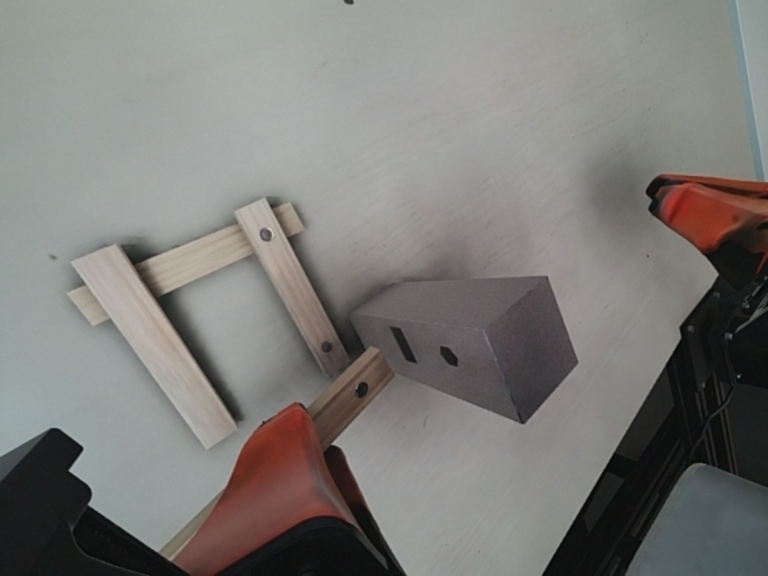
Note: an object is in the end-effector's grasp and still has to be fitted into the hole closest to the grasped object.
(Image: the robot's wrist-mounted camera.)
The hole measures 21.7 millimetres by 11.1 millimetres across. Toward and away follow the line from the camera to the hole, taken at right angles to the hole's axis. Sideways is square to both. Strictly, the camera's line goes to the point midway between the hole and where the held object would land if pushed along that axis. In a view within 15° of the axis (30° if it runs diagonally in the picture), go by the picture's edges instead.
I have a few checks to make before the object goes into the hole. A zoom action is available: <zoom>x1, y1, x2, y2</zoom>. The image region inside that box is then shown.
<zoom>300, 300, 480, 480</zoom>
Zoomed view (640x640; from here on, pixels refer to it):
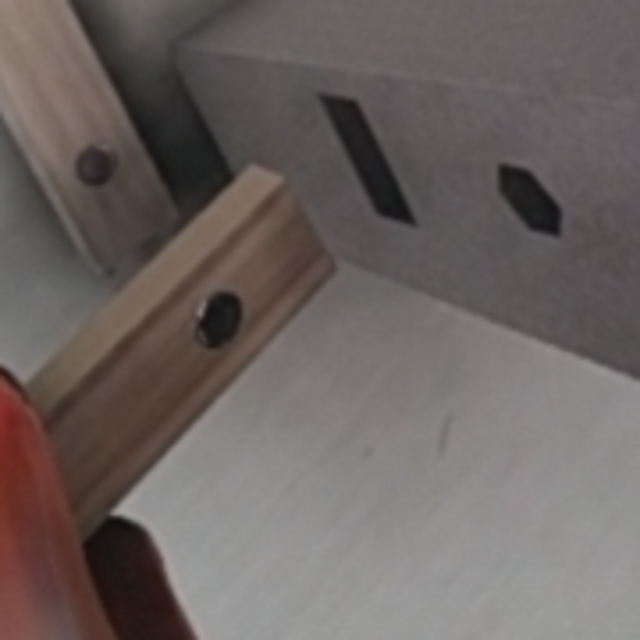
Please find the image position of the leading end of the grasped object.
(295, 216)
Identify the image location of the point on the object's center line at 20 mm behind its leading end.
(192, 322)
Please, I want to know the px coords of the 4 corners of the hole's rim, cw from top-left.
(316, 92), (356, 99), (419, 228), (377, 214)
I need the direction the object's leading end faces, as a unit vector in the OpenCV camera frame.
[0.67, -0.59, 0.44]
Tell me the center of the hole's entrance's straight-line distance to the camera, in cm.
17.8 cm
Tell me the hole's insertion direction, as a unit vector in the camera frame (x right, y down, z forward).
[0.76, -0.48, 0.43]
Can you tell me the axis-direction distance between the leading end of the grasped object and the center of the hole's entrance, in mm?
15 mm
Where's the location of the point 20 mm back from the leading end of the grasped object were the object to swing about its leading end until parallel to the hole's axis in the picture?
(179, 304)
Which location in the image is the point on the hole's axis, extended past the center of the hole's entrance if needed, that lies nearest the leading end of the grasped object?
(289, 218)
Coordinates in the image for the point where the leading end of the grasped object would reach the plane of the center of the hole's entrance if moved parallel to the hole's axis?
(375, 156)
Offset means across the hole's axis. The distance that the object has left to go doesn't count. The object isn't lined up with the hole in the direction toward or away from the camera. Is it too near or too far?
Too near
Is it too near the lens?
Yes
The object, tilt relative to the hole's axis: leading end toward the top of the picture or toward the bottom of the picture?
Up
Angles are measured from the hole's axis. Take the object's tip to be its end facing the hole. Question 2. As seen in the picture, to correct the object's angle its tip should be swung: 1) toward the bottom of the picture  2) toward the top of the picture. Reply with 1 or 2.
1
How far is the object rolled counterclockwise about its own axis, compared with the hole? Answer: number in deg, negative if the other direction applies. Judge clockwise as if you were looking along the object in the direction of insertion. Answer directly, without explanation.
-11.0
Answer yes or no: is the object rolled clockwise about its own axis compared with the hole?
Yes
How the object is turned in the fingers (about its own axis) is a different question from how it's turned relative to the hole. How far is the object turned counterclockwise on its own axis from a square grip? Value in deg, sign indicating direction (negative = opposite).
-2.0
